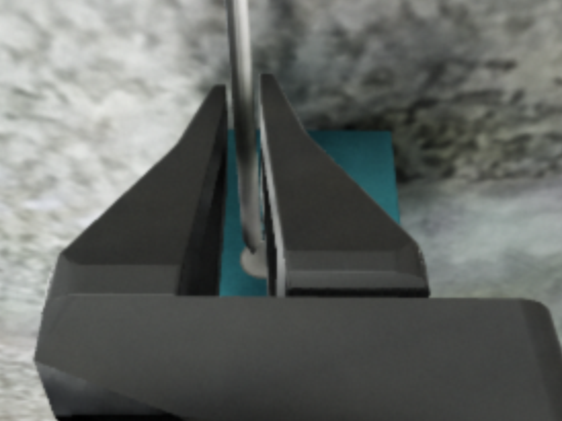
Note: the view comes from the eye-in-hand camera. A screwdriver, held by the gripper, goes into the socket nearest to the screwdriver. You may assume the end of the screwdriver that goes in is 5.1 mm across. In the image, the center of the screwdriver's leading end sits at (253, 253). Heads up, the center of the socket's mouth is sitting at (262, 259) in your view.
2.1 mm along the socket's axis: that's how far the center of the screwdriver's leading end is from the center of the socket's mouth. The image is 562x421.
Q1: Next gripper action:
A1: Swing the screwdriver's tail end 15.0° toward the viewer, pivoting on its leading end. Shift the screwdriver 2.3 mm to the right. Then slide it straight in.
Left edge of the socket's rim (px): (242, 260)
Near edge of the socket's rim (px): (264, 276)
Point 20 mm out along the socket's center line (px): (259, 210)
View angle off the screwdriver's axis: 50.6°
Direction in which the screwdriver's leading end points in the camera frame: [0.07, 0.87, 0.50]
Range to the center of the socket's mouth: 19.9 cm
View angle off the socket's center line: 35.1°
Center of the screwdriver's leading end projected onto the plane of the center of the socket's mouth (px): (253, 258)
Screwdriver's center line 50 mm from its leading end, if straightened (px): (243, 114)
